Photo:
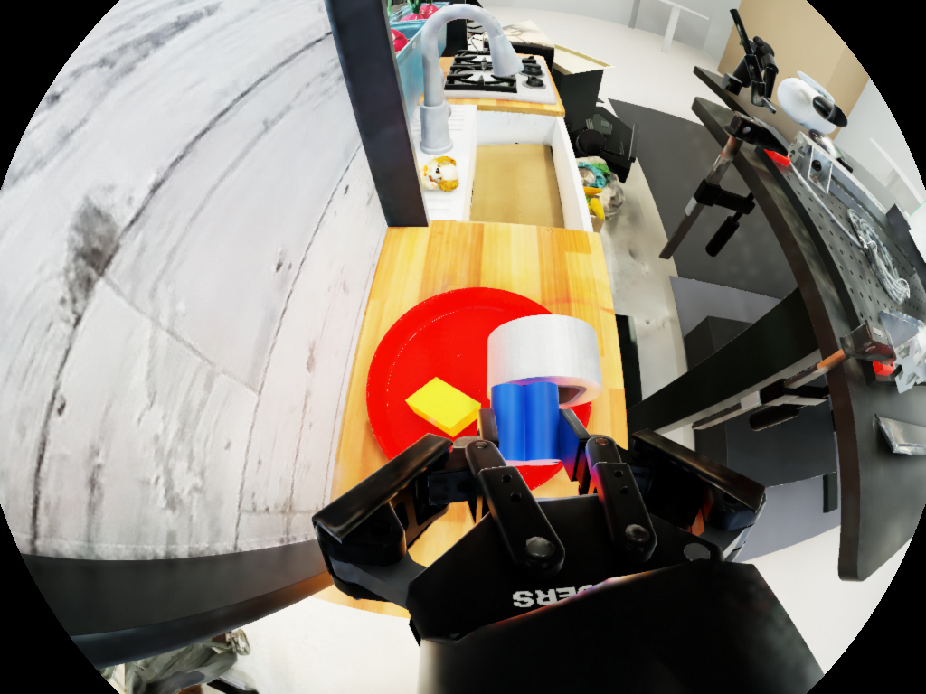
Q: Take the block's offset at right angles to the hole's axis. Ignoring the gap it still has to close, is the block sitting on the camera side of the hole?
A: Yes
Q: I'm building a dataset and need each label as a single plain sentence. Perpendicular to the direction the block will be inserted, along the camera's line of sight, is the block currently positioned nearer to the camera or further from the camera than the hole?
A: It is positioned nearer to the camera.
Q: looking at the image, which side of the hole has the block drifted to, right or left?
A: left
